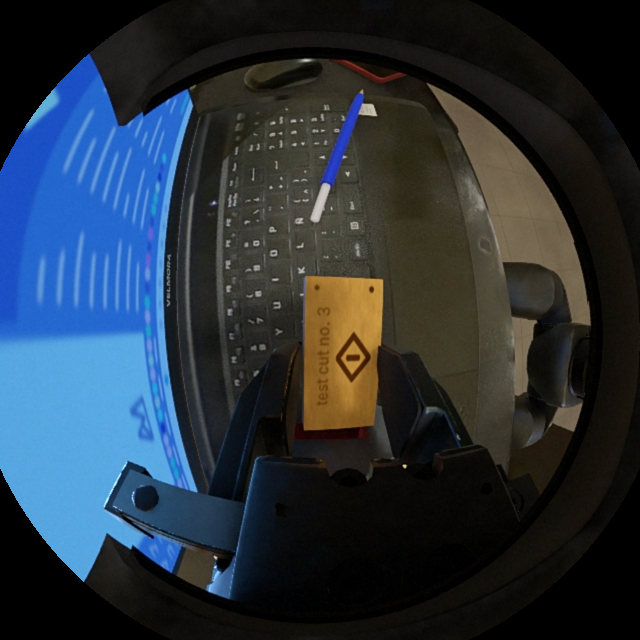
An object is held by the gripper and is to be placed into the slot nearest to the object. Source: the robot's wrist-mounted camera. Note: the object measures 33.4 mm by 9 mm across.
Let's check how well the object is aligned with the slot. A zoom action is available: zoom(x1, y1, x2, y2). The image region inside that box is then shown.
zoom(200, 230, 420, 450)
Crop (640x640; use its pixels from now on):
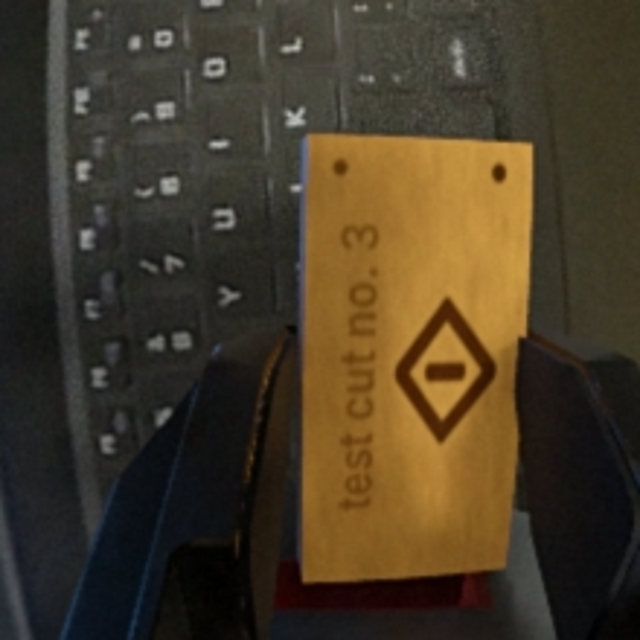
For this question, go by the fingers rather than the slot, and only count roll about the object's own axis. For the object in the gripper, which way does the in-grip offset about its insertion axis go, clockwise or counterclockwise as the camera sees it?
counterclockwise
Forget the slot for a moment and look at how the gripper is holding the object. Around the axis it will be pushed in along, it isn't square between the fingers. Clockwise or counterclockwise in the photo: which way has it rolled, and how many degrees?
counterclockwise, 9 degrees
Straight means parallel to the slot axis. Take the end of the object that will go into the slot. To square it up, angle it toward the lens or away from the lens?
Away from the lens
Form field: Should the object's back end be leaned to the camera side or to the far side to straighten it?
The back end should be leaned 15° to the camera side.
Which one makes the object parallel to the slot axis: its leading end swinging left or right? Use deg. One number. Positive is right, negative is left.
-1
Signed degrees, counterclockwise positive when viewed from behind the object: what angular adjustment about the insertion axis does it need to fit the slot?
-7
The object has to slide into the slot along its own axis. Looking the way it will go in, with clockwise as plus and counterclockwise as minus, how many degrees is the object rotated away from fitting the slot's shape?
-7°
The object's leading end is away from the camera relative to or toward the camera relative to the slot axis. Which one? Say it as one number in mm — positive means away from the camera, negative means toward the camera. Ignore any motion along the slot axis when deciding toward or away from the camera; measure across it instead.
-1
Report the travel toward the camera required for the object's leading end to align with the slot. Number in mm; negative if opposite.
-1
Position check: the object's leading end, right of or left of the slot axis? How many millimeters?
Right, 5 mm
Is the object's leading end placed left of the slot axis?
No
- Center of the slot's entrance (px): (369, 584)
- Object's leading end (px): (401, 564)
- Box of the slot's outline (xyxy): [262, 559, 477, 606]
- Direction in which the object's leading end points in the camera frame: [-0.02, 1.00, 0.10]
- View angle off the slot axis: 44 degrees
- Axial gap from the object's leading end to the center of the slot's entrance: 6 mm
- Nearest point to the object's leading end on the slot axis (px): (370, 560)
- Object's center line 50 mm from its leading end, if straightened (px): (422, 284)
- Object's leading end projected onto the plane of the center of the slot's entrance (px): (398, 588)
